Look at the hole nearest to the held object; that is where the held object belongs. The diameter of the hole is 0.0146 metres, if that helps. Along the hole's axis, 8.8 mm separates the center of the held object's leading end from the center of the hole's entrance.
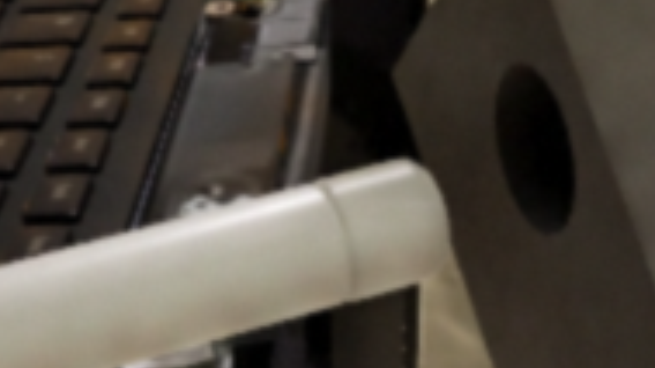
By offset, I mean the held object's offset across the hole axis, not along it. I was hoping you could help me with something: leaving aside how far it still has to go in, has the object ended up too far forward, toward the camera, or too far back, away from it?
back

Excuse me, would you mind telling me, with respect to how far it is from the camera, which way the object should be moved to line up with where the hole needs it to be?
Nearer the camera

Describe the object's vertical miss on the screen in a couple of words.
Too far down

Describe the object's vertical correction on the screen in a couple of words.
Move it up

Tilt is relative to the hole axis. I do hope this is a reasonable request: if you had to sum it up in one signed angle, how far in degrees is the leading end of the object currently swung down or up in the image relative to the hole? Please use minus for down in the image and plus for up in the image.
+2°

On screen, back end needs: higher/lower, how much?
Higher, 2°
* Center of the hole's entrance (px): [533, 150]
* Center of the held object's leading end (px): [431, 214]
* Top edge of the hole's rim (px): [513, 63]
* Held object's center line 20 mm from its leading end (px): [210, 275]
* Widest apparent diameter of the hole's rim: 176 px
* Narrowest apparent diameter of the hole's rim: 72 px
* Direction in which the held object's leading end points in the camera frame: [0.92, -0.28, 0.28]
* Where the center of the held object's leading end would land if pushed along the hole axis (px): [523, 191]
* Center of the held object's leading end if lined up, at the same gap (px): [438, 172]
